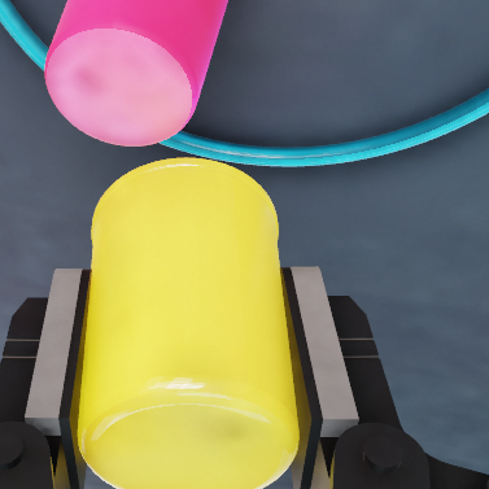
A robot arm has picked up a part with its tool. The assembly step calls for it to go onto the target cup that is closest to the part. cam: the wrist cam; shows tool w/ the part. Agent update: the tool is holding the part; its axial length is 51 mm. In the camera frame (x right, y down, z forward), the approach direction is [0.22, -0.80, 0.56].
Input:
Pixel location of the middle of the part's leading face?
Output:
(183, 231)

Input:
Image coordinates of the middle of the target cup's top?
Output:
(117, 94)

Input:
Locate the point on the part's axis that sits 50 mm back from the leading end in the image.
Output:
(187, 449)

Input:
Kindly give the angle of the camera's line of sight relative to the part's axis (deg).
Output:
42°

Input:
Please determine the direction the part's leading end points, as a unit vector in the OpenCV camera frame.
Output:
[0.05, -0.71, 0.70]

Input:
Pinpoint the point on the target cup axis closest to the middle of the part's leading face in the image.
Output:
(109, 118)

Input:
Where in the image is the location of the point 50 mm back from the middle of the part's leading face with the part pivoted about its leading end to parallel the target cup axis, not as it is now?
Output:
(130, 465)

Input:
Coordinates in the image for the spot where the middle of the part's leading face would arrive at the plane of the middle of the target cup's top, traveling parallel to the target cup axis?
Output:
(189, 208)

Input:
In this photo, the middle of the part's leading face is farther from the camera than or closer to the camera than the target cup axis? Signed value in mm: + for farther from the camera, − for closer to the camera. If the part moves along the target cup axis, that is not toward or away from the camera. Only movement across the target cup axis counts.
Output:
25

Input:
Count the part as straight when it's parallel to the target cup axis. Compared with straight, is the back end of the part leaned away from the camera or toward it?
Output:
Toward the camera

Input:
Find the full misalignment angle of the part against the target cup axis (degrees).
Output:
14°

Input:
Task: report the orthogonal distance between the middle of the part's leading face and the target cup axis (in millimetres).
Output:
31 mm
